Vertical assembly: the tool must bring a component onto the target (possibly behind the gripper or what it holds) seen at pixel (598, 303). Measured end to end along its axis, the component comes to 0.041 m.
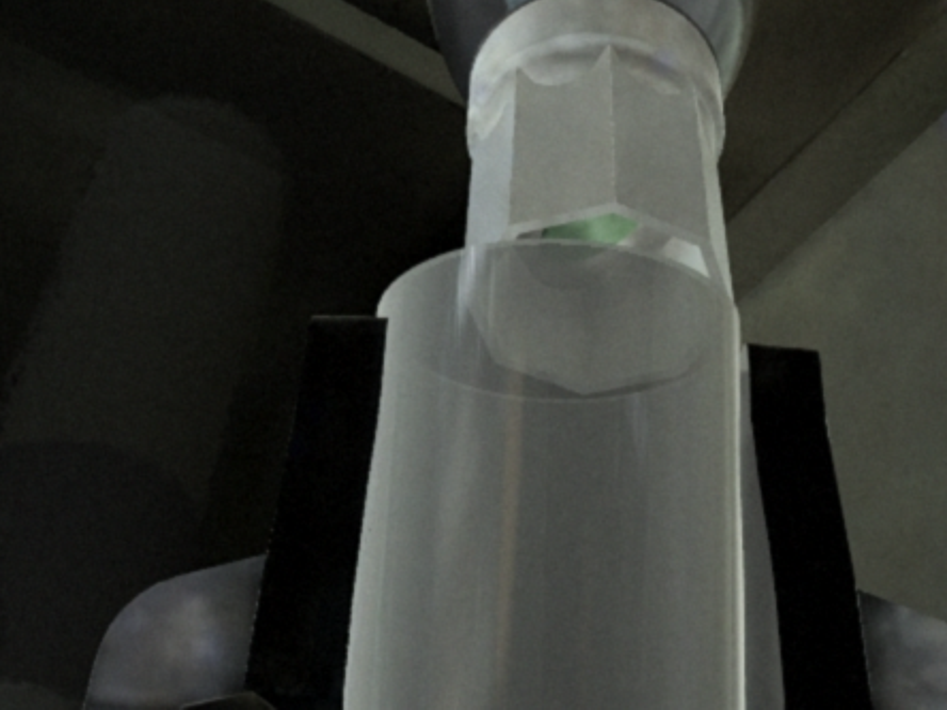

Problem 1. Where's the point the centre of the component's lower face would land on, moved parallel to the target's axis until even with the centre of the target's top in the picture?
(559, 240)

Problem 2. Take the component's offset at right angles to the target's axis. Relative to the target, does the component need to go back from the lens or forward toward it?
Back from the lens, 9.5 mm.

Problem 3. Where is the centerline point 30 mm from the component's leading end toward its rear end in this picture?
(548, 642)

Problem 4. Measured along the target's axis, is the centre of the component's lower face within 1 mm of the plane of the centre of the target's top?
no

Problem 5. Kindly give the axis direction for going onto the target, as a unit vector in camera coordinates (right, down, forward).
[-0.01, -0.61, 0.79]

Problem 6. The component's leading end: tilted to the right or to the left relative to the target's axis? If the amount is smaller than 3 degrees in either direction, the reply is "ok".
ok

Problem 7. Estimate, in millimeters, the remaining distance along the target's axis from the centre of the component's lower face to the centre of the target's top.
12.7 mm

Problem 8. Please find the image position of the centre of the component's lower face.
(558, 329)

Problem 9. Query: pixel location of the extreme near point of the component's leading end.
(554, 238)

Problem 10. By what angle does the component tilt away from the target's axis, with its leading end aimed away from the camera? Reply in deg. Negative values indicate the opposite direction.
-17

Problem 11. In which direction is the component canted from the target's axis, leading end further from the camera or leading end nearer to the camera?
nearer

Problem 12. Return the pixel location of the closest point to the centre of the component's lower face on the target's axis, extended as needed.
(599, 392)
